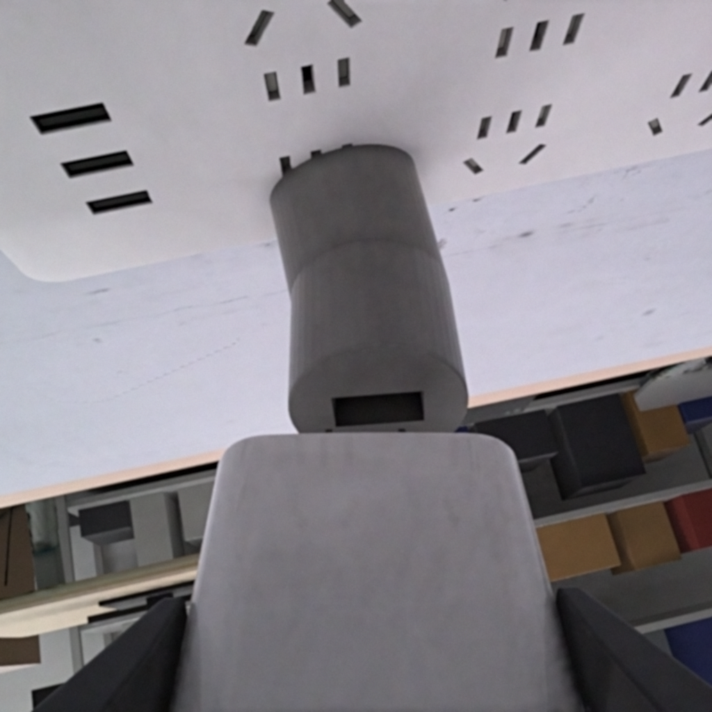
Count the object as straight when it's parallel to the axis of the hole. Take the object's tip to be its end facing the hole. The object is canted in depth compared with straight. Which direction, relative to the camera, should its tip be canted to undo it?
Toward the camera

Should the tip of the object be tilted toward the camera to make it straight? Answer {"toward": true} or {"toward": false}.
{"toward": true}

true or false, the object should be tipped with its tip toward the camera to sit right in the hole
true

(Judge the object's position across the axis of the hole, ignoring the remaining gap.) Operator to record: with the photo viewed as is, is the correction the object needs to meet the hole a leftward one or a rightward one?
Rightward

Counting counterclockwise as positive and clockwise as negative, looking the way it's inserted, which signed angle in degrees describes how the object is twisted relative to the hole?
-5°

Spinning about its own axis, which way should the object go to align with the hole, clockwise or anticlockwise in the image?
It should go anticlockwise.

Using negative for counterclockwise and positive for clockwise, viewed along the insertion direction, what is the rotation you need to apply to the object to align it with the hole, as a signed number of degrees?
-5°

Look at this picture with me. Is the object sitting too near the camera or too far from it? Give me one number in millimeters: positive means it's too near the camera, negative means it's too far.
-3 mm

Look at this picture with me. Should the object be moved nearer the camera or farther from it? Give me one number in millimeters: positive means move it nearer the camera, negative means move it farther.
+3 mm

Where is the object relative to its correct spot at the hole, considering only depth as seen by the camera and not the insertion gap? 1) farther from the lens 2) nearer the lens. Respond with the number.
1

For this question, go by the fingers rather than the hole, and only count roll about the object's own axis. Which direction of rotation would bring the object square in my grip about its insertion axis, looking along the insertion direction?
Counterclockwise

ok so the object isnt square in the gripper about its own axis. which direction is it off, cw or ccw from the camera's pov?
cw
